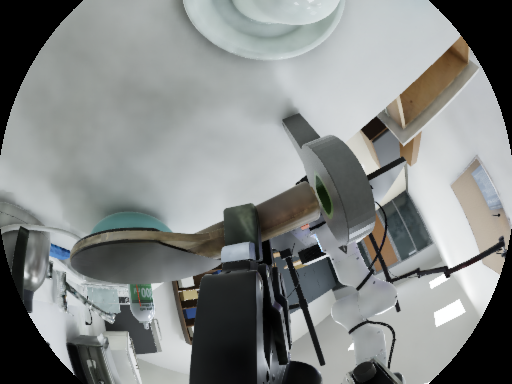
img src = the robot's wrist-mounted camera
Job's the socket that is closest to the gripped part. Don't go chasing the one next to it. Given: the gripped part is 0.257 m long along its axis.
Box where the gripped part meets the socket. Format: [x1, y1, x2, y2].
[130, 90, 370, 330]
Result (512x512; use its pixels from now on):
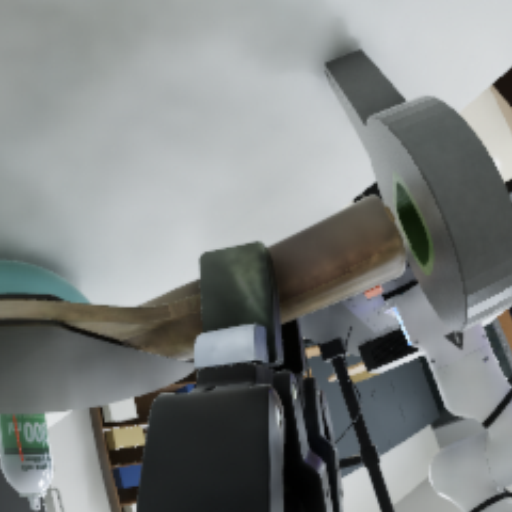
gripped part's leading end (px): (392, 234)
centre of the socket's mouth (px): (411, 226)
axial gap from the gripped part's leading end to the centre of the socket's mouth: 8.5 mm
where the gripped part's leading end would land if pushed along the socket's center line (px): (414, 224)

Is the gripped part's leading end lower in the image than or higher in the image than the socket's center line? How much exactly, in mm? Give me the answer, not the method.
higher, 0.1 mm

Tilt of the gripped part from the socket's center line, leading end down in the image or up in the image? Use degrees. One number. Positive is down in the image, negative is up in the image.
-2

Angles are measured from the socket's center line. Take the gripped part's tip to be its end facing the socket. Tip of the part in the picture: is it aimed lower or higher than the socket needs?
higher

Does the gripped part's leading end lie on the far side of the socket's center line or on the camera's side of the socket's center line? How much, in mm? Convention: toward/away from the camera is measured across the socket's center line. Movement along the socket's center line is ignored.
Can't tell exactly from this view: somewhere between 10.0 mm to the camera's side and 6.0 mm to the far side. I'd look again from closer, or from another side.

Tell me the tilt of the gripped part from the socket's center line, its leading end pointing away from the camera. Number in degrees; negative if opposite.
1
